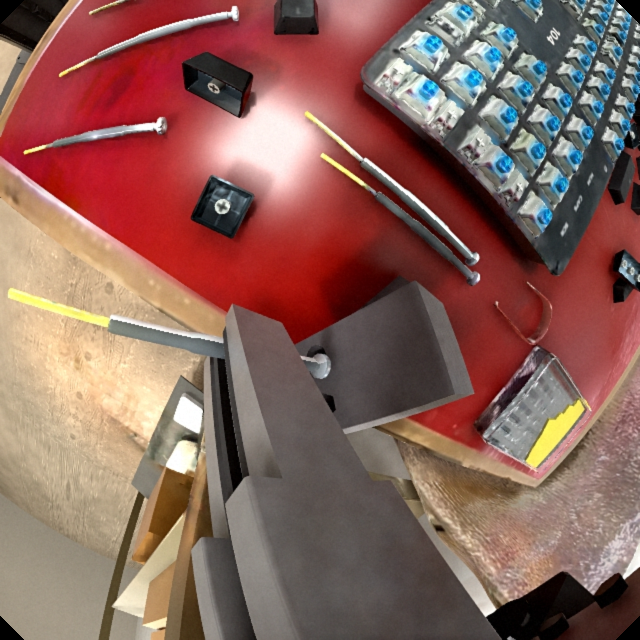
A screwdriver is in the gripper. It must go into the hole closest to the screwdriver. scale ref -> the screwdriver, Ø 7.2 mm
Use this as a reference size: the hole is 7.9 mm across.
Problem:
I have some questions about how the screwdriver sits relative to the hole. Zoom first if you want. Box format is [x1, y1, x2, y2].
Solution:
[280, 320, 380, 420]
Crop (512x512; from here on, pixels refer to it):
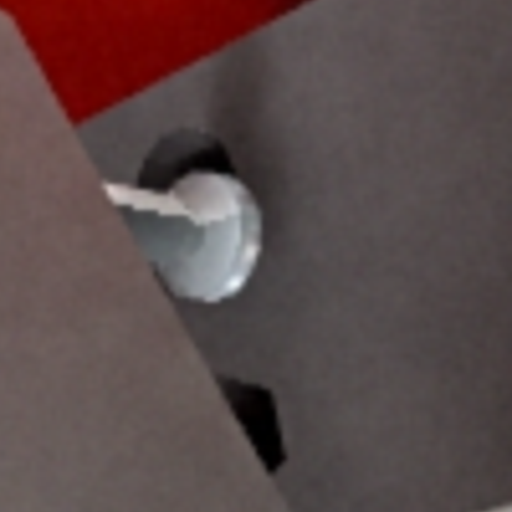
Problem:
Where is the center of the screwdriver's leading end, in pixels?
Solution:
[220, 238]
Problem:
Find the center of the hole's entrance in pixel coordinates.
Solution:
[183, 192]
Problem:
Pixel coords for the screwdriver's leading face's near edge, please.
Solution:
[265, 246]
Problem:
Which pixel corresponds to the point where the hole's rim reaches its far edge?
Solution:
[135, 184]
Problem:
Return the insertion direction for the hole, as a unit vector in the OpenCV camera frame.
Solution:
[0.65, 0.21, 0.73]
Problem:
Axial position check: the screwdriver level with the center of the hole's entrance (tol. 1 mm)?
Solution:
yes
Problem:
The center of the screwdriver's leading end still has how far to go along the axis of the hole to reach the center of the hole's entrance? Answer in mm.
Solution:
0.3 mm
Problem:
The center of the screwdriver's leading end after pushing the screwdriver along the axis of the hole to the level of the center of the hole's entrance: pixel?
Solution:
[223, 239]
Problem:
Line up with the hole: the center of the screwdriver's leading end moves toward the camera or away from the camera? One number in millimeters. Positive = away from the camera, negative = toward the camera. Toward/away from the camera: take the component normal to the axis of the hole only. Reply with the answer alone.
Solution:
3.6
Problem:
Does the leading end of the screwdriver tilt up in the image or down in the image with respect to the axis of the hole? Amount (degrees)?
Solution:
down, 0.6°
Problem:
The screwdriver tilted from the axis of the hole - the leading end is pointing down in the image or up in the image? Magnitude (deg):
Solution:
down, 0.6°
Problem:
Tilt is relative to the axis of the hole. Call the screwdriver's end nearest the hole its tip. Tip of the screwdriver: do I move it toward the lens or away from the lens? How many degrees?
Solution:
Away from the lens, 5.4°
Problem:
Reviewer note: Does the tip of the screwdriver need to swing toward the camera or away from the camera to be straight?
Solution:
The tip needs to swing 5.4° away from the camera.
